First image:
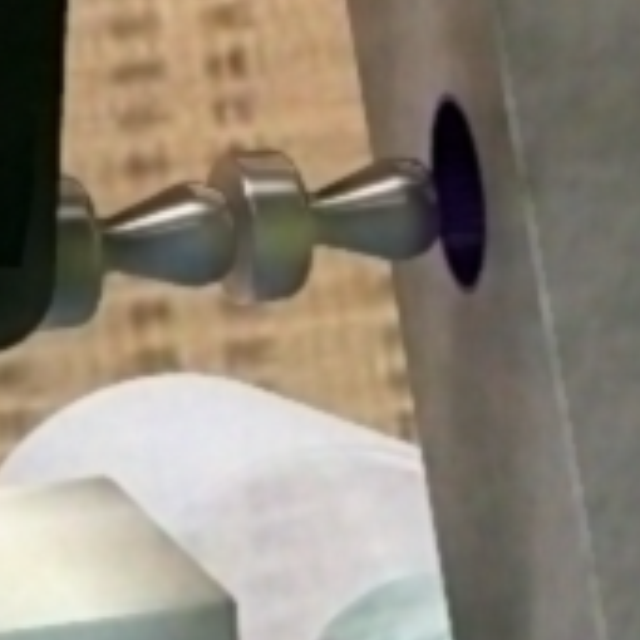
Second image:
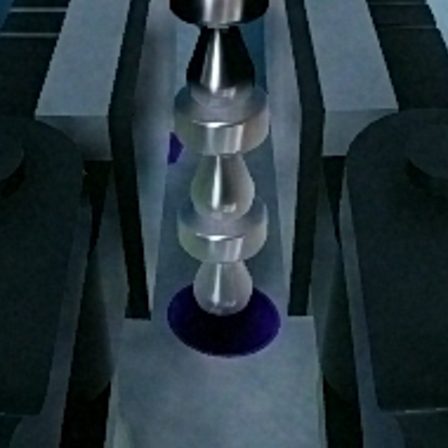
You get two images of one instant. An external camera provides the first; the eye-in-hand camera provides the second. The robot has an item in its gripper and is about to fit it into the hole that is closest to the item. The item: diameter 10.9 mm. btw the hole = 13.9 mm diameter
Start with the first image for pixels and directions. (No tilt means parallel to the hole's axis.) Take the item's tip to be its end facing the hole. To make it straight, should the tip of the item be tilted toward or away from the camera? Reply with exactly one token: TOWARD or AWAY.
TOWARD
